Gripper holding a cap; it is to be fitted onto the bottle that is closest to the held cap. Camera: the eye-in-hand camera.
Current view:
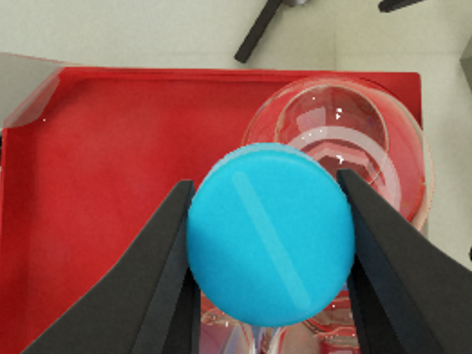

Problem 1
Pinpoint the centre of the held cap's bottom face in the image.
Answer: [267, 216]
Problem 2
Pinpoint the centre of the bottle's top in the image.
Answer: [334, 206]
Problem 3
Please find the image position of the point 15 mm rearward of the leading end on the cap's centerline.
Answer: [269, 232]
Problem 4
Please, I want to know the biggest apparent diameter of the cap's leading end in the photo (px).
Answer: 152
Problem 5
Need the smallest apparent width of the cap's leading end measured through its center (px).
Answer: 146
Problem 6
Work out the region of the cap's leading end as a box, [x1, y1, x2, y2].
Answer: [194, 142, 341, 294]
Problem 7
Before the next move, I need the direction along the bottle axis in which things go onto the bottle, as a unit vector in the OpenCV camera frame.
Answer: [0.15, 0.10, 0.98]
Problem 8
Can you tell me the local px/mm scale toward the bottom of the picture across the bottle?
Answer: 4.9
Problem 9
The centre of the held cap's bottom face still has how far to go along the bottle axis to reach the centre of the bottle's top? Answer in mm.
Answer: Unclear from nearly end-on: about 0 to 13 mm. A side view would settle it.
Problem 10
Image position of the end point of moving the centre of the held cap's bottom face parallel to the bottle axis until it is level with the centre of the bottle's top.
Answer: [270, 210]
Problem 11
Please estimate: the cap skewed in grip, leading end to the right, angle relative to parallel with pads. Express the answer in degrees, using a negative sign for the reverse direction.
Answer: 0
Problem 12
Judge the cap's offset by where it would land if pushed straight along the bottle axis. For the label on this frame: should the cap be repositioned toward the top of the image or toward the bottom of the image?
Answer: Top
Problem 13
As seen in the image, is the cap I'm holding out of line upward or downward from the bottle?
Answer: downward
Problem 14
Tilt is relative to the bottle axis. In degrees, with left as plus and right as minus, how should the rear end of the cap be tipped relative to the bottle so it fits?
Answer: +8°
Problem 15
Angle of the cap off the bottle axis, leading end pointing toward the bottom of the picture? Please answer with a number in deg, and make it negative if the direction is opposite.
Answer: 2
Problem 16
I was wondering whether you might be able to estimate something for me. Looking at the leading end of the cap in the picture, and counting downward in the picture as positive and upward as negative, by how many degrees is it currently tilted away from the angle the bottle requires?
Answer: +2°
